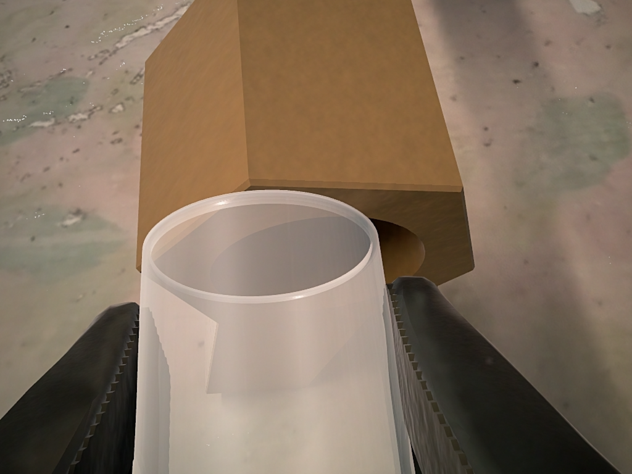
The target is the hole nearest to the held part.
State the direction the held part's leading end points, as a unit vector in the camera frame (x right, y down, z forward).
[-0.09, -0.87, 0.48]
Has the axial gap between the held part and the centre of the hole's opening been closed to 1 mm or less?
No
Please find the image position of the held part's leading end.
(263, 253)
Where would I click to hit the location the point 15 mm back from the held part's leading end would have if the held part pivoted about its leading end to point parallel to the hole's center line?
(273, 389)
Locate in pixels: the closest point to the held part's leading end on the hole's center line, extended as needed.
(323, 308)
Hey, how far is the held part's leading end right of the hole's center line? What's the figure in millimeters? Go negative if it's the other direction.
-6.7
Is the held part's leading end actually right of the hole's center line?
No
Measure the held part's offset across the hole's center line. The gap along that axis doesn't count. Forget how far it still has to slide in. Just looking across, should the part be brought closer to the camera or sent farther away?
farther away
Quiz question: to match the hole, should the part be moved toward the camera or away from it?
Away from it
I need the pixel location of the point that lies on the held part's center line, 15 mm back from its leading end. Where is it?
(270, 389)
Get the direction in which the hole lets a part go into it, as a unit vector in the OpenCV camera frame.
[-0.11, -0.88, 0.47]
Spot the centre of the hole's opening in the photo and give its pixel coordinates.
(318, 271)
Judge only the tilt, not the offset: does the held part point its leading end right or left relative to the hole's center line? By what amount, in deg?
0.9 degrees right
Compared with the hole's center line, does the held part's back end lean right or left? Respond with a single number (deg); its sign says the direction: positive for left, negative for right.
0.9
